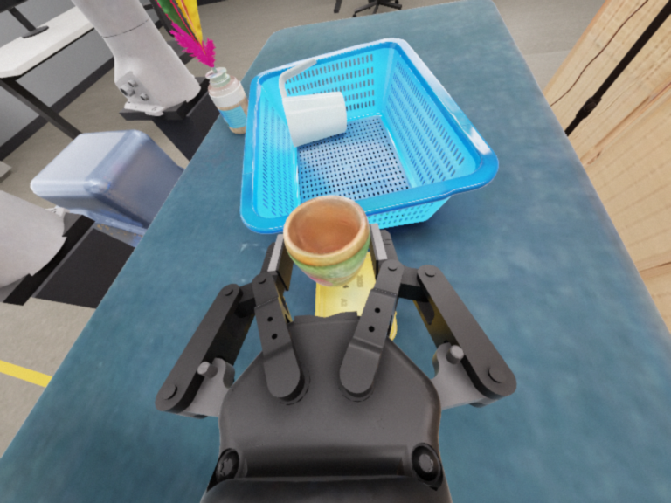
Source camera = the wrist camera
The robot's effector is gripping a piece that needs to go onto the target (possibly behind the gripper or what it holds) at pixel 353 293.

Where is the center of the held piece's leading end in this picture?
(335, 264)

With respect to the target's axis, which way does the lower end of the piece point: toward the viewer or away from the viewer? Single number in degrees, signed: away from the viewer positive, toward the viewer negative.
-8

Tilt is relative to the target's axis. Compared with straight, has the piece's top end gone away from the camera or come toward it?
Away

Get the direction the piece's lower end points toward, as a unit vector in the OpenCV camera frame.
[0.14, 0.58, 0.80]

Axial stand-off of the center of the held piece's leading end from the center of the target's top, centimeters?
Hard to tell at this size: about 2.00 to 4.10 cm. A closer look would settle it.

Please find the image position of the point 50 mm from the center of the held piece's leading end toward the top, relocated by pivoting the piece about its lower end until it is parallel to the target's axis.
(324, 234)

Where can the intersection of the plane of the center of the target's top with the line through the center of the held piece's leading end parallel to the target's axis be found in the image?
(339, 276)

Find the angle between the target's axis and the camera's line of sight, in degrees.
16°

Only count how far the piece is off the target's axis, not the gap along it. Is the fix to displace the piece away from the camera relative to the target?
No

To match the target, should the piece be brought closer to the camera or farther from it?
Closer

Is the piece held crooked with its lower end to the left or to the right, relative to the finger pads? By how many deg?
right, 1°

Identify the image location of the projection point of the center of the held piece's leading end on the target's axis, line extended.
(350, 283)
